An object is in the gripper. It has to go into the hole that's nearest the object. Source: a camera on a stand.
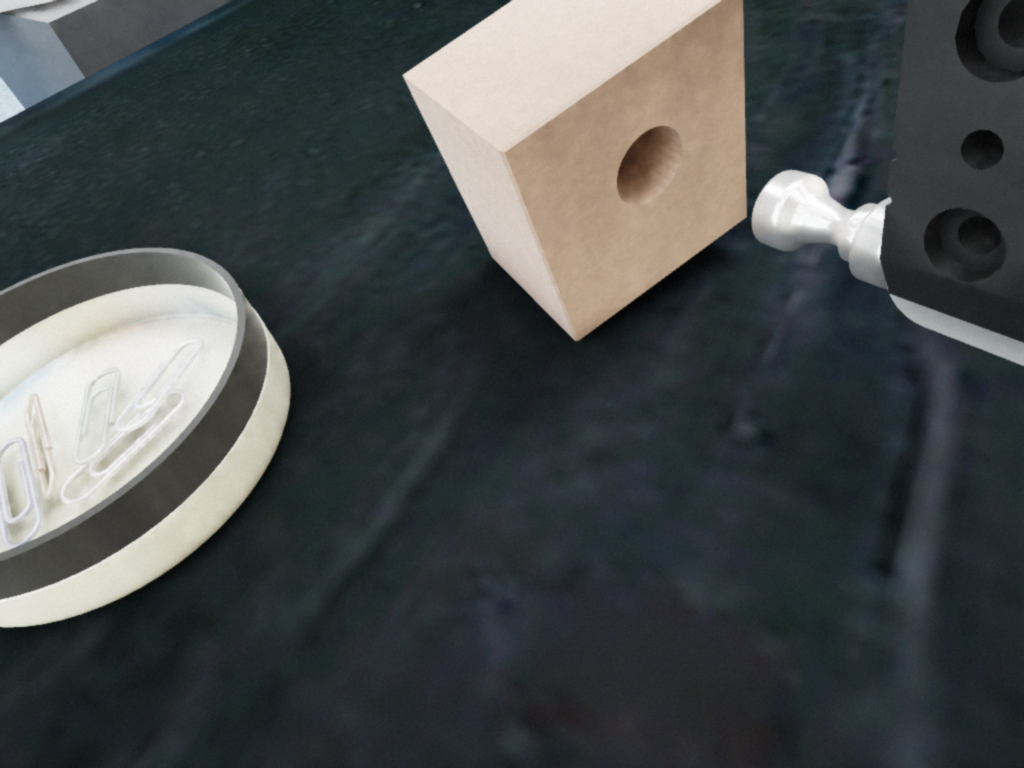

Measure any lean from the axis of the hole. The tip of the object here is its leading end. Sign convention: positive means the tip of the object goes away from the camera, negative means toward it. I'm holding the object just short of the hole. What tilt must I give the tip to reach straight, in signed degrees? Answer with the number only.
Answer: -8.2

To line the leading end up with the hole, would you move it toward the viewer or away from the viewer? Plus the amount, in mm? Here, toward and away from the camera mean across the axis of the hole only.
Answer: 4.9 mm toward

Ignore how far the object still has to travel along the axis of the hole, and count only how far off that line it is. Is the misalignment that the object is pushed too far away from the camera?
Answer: Yes

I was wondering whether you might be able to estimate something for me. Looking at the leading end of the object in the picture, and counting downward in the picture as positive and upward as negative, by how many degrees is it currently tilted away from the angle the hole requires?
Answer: +9.3°

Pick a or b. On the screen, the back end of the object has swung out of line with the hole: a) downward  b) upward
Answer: b
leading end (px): (777, 207)
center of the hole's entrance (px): (649, 167)
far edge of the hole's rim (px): (672, 180)
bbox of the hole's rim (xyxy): [616, 126, 682, 205]
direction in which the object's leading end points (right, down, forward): [-0.47, -0.46, 0.75]
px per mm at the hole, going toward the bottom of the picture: 6.5
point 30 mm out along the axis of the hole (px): (789, 254)
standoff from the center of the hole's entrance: 21.4 mm
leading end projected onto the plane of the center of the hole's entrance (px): (681, 152)
